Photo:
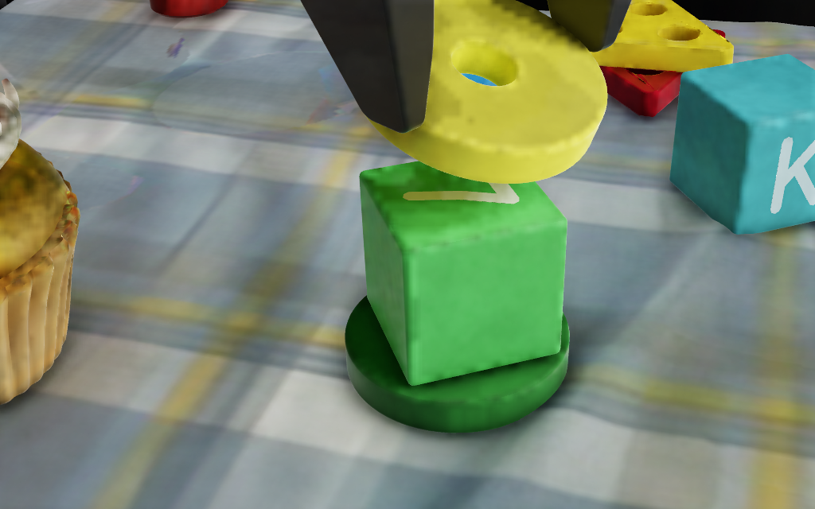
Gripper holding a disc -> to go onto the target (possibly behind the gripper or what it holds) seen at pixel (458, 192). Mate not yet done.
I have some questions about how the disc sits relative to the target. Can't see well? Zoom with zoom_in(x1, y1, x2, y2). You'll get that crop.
zoom_in(230, 0, 680, 450)
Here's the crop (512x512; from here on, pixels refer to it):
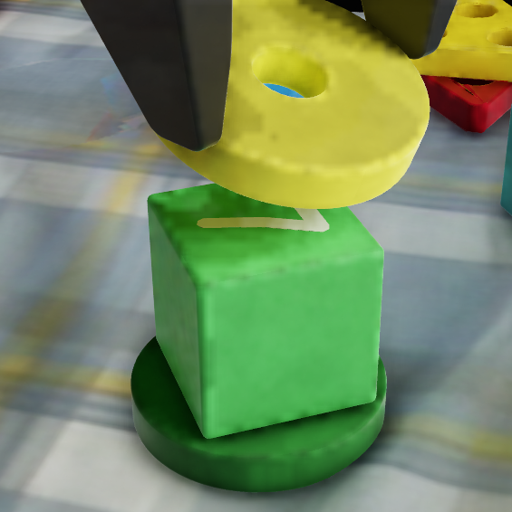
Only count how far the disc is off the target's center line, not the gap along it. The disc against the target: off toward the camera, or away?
away
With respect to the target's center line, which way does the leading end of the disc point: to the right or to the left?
left
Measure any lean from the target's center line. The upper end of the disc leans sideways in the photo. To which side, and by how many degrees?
Right, 15°
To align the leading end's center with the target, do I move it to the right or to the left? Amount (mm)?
3 mm left
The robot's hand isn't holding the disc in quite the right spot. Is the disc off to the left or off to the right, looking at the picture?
It's off to the right.
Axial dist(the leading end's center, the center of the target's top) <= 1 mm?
no
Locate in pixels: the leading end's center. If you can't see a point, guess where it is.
(277, 110)
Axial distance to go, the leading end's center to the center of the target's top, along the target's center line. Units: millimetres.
16 mm
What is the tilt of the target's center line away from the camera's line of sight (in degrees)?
60
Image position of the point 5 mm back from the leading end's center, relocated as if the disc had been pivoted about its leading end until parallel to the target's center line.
(277, 80)
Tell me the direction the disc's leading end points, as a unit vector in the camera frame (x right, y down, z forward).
[-0.22, 0.66, 0.72]
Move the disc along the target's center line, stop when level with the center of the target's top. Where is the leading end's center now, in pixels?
(277, 202)
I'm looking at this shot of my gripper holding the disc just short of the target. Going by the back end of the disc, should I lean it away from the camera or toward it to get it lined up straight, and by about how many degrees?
Away from the camera, 14°
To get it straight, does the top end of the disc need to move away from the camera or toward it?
Away
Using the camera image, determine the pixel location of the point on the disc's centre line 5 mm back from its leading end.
(285, 85)
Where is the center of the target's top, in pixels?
(260, 218)
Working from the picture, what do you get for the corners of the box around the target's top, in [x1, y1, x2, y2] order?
[143, 161, 388, 285]
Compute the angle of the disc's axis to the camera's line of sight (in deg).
53
